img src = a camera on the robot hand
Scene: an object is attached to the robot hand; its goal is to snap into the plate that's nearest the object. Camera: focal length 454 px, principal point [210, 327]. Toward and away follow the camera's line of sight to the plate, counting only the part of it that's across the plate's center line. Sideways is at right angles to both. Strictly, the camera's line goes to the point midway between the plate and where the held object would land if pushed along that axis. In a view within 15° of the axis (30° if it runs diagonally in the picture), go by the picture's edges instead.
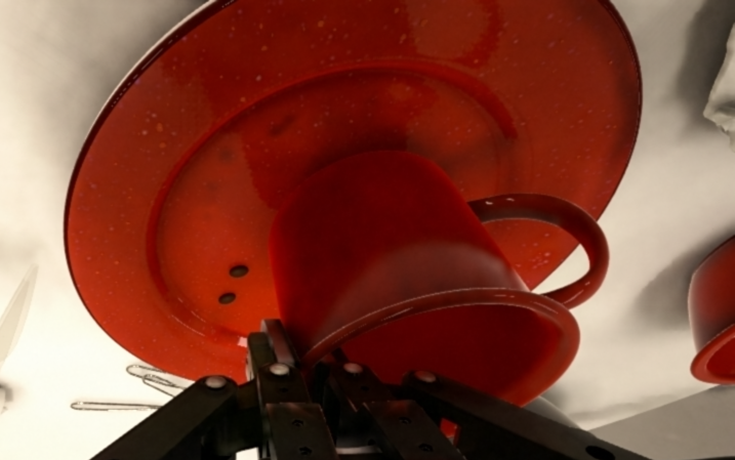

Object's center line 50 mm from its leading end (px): [392, 318]
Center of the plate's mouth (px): [335, 250]
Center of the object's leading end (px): [357, 232]
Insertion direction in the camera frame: [-0.09, -0.81, 0.58]
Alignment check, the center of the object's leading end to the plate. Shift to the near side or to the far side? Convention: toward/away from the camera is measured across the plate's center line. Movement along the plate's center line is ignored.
Far side
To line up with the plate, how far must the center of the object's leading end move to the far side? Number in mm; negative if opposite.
18.2
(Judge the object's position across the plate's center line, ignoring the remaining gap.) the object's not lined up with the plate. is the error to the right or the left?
to the right
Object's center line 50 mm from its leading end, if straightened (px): [393, 323]
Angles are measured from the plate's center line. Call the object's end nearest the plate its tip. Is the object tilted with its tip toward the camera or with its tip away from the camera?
It's tilted 4.2° with its tip away from the camera.
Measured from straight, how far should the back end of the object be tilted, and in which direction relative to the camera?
4.2°, away from the camera
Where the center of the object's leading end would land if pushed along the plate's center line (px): [351, 216]
